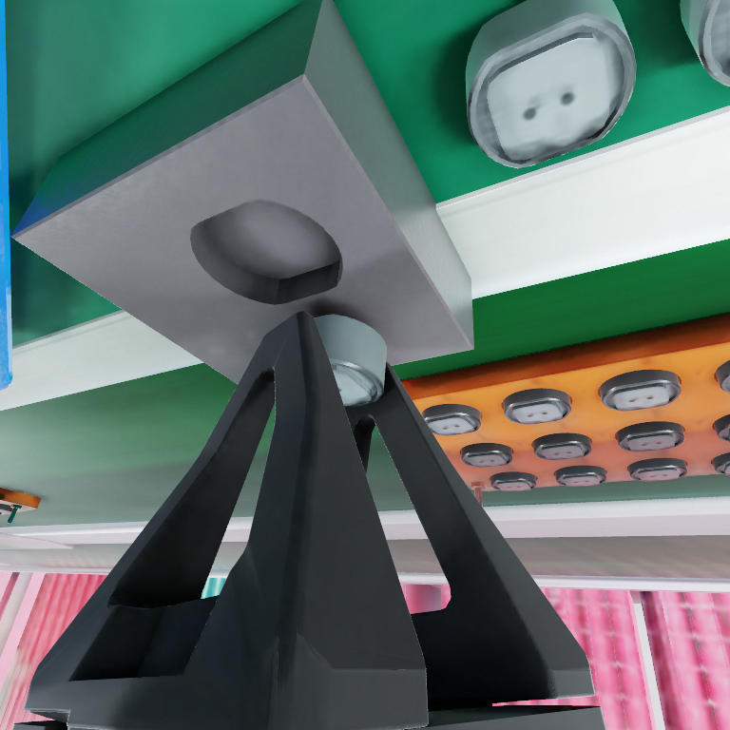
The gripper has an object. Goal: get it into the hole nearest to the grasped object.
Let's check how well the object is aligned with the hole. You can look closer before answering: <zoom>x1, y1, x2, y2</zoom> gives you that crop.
<zoom>130, 60, 520, 450</zoom>
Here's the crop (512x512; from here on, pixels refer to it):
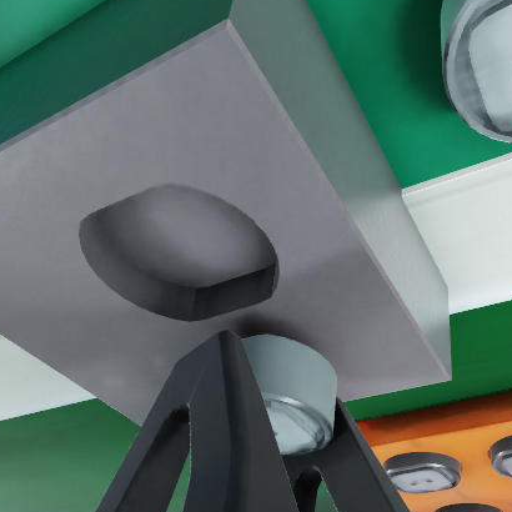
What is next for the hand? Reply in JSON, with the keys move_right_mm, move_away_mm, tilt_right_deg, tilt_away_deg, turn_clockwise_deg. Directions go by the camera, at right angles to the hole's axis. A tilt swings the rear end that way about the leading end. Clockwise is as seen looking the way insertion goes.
{"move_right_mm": -17.9, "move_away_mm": -19.5, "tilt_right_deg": 0, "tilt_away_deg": -1, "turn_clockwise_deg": 0}
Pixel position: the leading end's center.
(265, 371)
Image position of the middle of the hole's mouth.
(181, 261)
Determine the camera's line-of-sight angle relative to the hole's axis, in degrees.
50°
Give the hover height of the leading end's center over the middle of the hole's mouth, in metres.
0.006 m
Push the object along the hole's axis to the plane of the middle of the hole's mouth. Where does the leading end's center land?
(268, 345)
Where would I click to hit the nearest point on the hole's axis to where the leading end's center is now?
(174, 289)
